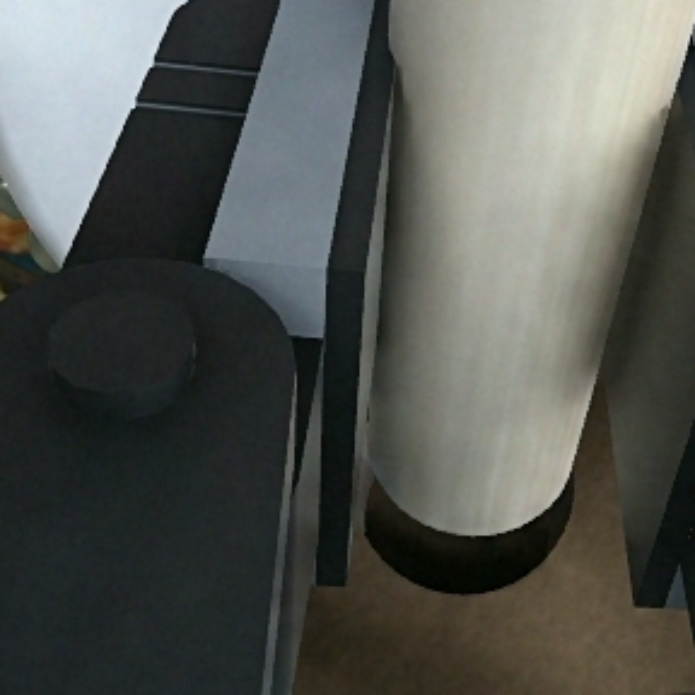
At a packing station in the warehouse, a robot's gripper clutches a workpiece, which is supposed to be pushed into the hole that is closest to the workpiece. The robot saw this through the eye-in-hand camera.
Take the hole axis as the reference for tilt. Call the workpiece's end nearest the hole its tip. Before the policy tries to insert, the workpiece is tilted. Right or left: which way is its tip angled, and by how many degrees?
Left, 4.2 degrees
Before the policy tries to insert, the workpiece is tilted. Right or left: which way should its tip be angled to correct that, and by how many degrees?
Right, 4.2 degrees
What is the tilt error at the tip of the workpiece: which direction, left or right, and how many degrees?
Left, 4.2°
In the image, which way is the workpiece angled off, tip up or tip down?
Tip down
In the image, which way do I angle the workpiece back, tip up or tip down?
Tip up
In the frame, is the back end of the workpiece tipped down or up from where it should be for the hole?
up
